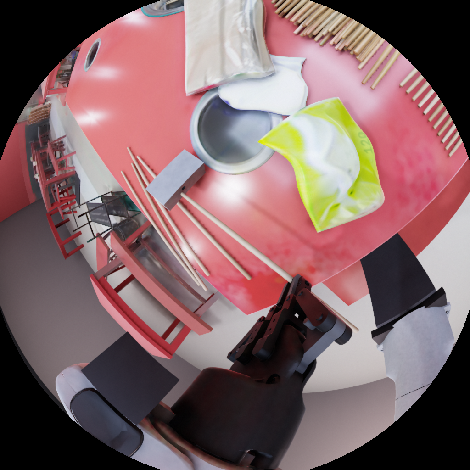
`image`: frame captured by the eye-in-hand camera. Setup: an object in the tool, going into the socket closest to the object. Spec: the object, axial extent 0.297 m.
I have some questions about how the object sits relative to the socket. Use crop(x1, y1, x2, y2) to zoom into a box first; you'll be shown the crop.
crop(140, 150, 240, 250)
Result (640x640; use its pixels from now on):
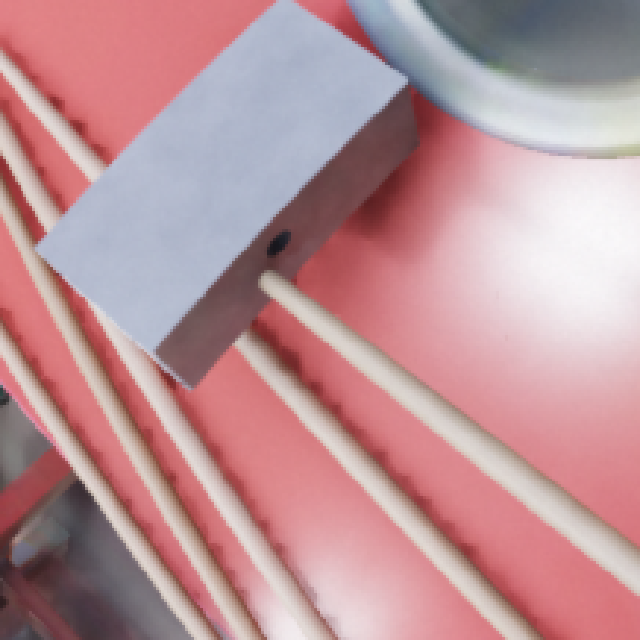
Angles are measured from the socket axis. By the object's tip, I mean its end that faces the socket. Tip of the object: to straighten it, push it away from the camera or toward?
Toward
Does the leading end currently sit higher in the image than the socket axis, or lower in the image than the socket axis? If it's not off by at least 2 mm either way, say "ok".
lower
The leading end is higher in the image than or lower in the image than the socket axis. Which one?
lower
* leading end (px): (265, 277)
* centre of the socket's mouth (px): (278, 243)
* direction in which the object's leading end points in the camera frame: [-0.78, -0.61, 0.12]
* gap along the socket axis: 2.2 mm
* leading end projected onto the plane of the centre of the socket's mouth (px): (257, 270)
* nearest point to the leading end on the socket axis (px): (286, 250)
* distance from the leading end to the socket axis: 6.7 mm
